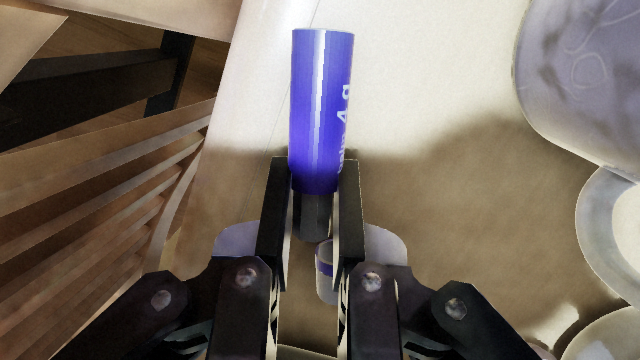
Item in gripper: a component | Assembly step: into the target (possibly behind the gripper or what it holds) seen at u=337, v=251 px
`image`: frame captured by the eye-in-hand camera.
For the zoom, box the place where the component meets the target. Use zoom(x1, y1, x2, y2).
zoom(160, 90, 430, 360)
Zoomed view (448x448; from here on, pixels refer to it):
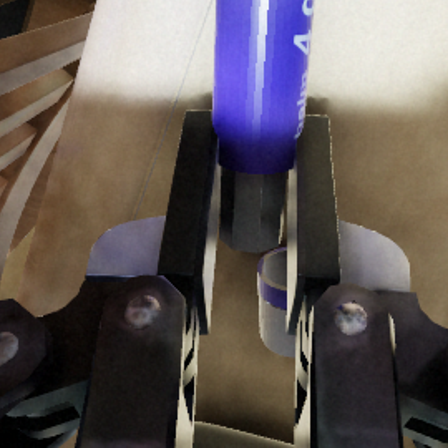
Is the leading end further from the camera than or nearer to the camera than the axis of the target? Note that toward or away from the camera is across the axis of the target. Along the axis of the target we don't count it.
nearer
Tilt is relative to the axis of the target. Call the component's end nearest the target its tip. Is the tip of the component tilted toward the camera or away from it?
toward
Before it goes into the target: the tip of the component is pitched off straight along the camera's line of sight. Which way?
Toward the lens
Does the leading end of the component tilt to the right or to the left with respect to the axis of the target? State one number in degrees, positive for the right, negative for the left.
-5
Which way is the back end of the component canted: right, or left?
It's canted right.
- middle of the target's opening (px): [294, 267]
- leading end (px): [250, 236]
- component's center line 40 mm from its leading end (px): [263, 47]
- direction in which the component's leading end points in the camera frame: [-0.07, 0.94, 0.34]
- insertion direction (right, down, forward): [0.02, 0.91, 0.40]
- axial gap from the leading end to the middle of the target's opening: 15 mm
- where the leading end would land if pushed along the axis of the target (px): [253, 294]
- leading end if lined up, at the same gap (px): [294, 212]
